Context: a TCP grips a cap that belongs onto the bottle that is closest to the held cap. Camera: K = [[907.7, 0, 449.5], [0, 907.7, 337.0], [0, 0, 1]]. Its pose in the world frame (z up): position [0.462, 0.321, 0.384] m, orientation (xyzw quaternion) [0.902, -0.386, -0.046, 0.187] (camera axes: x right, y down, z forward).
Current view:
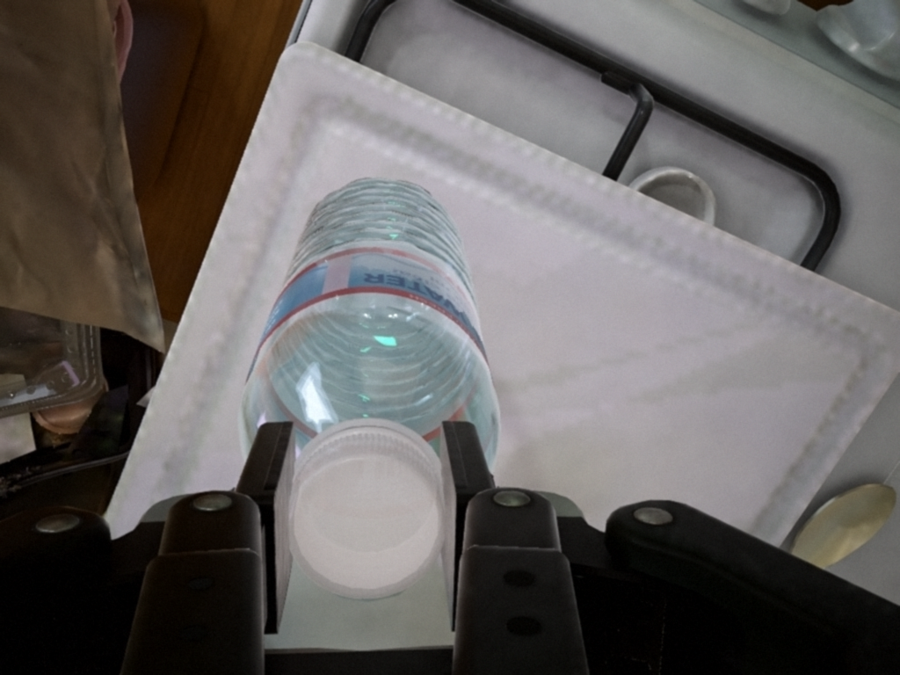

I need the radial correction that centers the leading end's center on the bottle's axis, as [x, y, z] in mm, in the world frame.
[-12.1, -10.6, 0.0]
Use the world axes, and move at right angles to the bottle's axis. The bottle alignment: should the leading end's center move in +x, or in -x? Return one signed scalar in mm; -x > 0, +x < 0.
12.1
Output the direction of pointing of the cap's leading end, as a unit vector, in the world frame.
[-0.10, -0.09, -0.99]
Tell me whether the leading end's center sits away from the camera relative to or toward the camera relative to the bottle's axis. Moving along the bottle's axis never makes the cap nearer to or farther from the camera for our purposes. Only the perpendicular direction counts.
Toward
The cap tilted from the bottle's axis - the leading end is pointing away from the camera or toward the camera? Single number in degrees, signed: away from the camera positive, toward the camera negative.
7
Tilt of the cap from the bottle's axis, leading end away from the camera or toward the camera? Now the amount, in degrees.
7° away
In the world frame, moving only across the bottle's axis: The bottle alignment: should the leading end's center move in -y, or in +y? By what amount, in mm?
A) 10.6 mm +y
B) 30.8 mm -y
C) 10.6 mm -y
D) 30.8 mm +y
C
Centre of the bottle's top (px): (367, 550)
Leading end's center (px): (368, 491)
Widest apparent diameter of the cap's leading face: 158 px
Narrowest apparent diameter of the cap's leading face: 145 px
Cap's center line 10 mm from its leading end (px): (366, 516)
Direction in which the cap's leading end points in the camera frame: [-0.07, -0.25, 0.97]
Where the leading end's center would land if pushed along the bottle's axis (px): (368, 477)
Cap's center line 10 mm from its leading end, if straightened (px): (366, 523)
